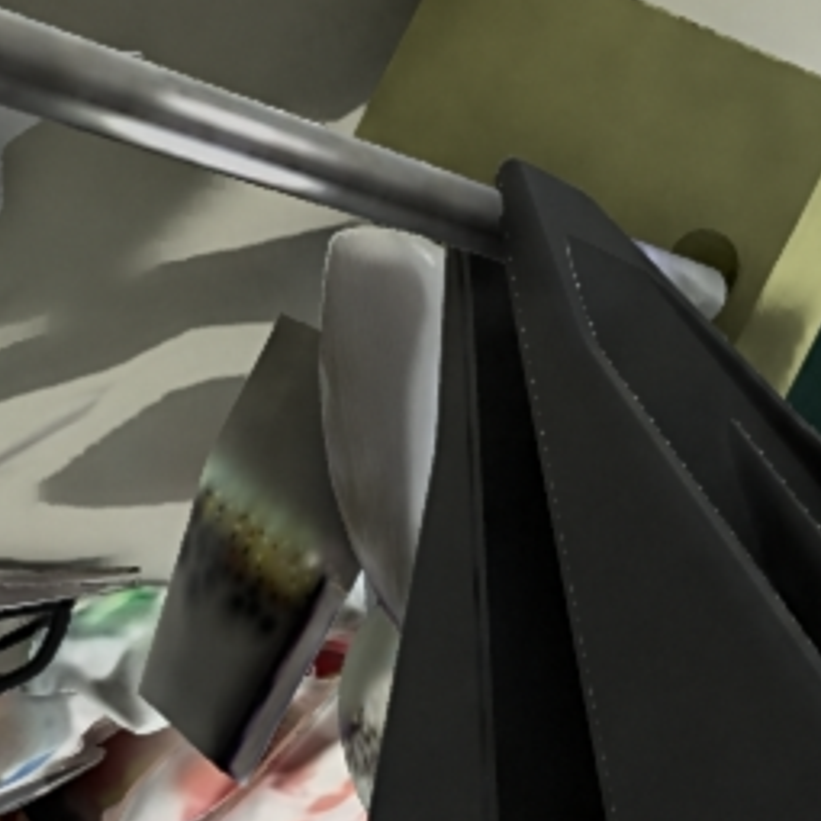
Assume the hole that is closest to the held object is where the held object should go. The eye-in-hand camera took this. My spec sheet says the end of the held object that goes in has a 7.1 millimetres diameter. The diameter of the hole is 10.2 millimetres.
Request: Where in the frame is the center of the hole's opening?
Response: (702, 267)
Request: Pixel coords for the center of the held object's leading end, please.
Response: (704, 295)
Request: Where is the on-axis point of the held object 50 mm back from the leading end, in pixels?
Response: (375, 185)
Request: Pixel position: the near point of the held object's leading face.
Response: (723, 302)
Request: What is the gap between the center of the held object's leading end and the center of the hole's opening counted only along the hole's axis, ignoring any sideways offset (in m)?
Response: 0.0027 m
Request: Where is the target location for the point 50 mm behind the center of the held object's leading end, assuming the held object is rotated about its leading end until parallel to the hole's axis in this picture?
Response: (494, 222)
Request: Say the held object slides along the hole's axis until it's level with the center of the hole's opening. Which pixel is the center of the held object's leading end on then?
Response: (712, 297)
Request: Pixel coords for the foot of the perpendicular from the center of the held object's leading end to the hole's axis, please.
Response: (694, 264)
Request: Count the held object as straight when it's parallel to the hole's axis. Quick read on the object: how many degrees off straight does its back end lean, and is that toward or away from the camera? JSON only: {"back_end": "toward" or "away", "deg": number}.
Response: {"back_end": "away", "deg": 19.3}
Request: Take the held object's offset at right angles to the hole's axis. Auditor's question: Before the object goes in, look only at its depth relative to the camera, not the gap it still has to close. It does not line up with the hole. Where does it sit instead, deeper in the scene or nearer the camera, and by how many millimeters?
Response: Nearer the camera, 2.8 mm
